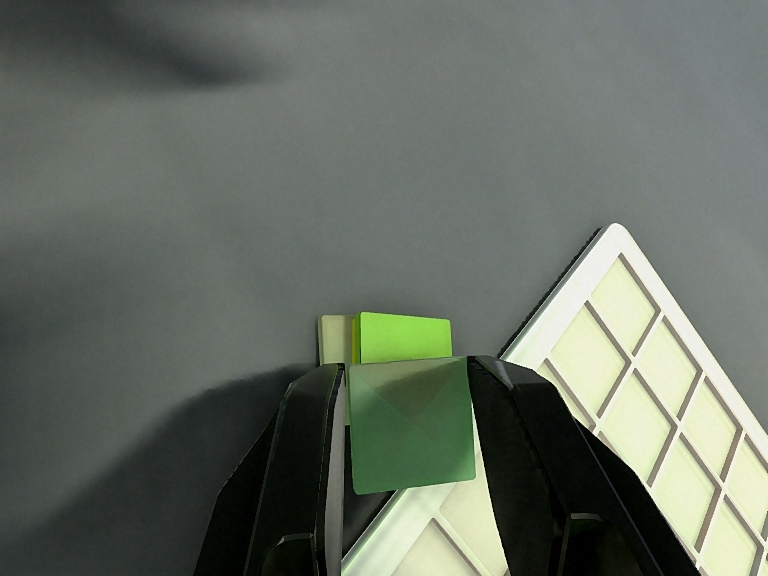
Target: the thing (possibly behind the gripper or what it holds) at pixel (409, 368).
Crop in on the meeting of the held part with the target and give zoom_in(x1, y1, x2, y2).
zoom_in(200, 226, 550, 576)
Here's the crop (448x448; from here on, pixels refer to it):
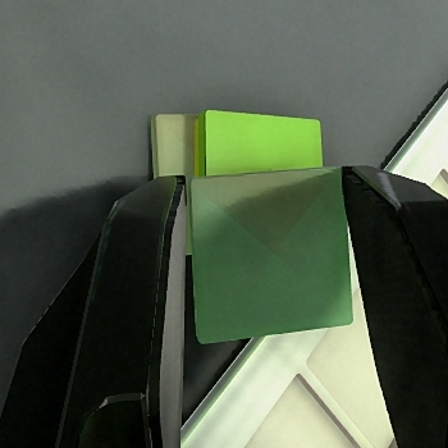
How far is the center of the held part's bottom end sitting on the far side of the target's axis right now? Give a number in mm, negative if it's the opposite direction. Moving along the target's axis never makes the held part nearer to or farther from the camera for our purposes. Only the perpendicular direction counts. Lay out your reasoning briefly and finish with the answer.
Leading end at [268, 249], target at [268, 182]
Gap along the axis ≈ 8.8 mm
Pushed straight on, it lands at [243, 249]
Its miss has a component of 32.3 px towards the camera
Scale that way ≈ 4.58 px/mm
Offset = 32.3 / 4.58 = 7.1 mm
Answer: -7.1
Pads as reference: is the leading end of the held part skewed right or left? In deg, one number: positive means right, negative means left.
-10
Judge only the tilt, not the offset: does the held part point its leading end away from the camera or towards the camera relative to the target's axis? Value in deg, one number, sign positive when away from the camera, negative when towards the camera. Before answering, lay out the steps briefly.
Leading end at [268, 249]
10 mm back along its center line: [284, 262]
If it were straight, that would be at [302, 248]
The difference has a component of 16.6 px towards the camera
At about 5.32 px/mm, that's 16.6 / 5.32 = 3.1 mm
Its tail end leans asin(3.1 / 10) = 18° that way, so its leading end points away from the camera
Answer: 18
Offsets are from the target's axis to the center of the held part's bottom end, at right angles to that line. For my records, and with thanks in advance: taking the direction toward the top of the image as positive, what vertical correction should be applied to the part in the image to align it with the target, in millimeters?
+11.7 mm
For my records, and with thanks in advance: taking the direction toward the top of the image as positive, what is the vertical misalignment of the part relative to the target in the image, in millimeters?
-11.7 mm
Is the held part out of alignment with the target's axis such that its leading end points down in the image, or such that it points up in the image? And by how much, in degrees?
up, 10 deg
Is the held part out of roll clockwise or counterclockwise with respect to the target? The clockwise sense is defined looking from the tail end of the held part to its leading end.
counterclockwise
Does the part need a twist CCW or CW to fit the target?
It needs a 6° twist CW.
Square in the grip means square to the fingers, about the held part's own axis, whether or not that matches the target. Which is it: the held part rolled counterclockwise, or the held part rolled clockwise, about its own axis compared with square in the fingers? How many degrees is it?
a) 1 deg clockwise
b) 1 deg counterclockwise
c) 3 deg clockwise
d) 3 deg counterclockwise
d
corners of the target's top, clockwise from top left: [204, 108], [321, 119], [329, 253], [206, 257]
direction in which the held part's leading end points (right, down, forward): [-0.20, 0.05, 0.98]
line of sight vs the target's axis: 32 deg
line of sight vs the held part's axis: 18 deg
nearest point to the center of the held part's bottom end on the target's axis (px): [293, 177]
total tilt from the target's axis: 21 deg
